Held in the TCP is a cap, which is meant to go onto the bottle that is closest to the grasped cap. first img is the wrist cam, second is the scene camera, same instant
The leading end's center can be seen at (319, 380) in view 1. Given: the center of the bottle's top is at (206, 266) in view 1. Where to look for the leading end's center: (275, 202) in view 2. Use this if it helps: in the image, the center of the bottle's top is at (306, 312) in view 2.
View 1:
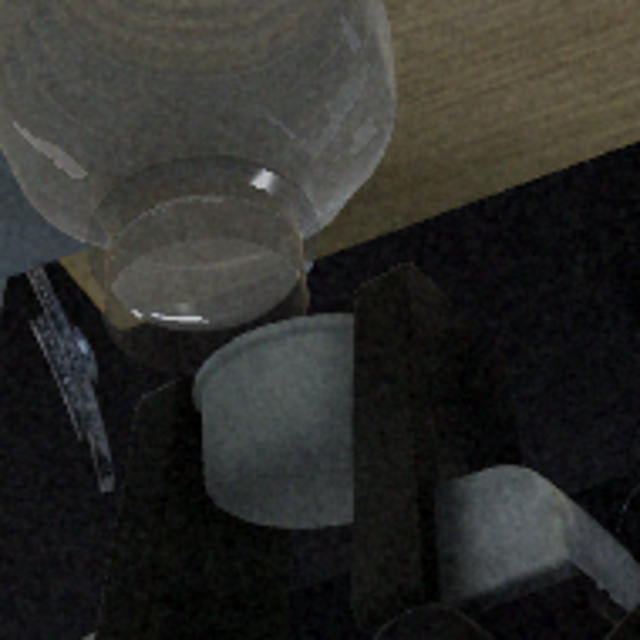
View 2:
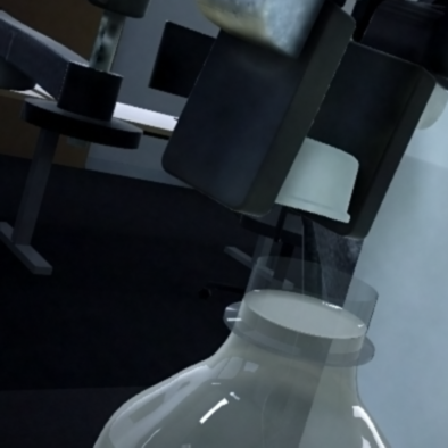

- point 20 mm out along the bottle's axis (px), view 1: (211, 393)
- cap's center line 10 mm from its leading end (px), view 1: (326, 462)
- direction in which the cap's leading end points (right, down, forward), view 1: [-0.14, -0.72, 0.68]
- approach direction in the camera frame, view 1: [-0.18, -0.60, 0.78]
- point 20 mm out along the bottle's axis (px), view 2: (336, 217)
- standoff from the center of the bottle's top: 20 mm
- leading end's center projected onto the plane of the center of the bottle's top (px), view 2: (245, 301)
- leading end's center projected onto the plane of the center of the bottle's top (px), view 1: (301, 256)
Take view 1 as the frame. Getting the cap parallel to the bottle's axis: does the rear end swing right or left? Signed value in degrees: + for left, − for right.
-2
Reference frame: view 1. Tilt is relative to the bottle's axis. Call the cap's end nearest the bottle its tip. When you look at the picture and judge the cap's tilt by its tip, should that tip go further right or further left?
The tip should go further left.
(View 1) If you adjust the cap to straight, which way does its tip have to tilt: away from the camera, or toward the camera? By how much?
Away from the camera, 9 degrees
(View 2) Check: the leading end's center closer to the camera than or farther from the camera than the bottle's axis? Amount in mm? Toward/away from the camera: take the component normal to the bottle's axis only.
closer, 3 mm
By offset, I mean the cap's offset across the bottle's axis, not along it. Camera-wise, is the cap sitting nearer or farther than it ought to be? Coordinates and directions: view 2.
nearer
